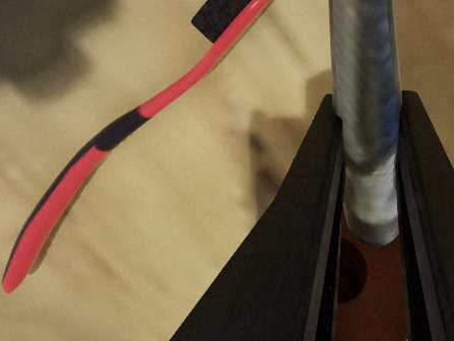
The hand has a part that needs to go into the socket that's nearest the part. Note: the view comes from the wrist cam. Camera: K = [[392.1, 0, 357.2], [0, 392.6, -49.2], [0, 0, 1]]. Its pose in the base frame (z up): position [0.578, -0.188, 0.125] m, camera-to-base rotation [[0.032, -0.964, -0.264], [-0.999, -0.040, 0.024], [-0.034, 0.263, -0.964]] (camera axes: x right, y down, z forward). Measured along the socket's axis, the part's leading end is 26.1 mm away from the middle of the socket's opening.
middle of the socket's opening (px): [336, 267]
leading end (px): [374, 213]
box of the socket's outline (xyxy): [305, 237, 367, 303]
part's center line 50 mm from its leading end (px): [366, 90]
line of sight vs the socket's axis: 36.2 deg
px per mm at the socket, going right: 3.2
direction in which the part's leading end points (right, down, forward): [0.06, 0.88, 0.47]
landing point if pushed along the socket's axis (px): [358, 279]
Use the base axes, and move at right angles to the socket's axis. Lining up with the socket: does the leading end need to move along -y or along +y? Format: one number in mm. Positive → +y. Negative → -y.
7
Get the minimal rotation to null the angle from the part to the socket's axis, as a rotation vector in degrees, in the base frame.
[2, 13, -13]
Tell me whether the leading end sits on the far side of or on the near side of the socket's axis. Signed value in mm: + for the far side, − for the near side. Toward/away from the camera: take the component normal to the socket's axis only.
-1
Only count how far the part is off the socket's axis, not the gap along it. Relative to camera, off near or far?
Near
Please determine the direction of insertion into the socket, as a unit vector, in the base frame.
[-0.99, 0.15, 0.00]
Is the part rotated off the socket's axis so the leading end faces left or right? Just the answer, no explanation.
right
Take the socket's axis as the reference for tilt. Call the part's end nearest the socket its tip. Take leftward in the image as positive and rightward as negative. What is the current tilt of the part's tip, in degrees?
-10.3°
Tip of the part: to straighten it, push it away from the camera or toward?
Toward
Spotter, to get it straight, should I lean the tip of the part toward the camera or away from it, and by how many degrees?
Toward the camera, 15.5°
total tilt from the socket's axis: 18.5 deg
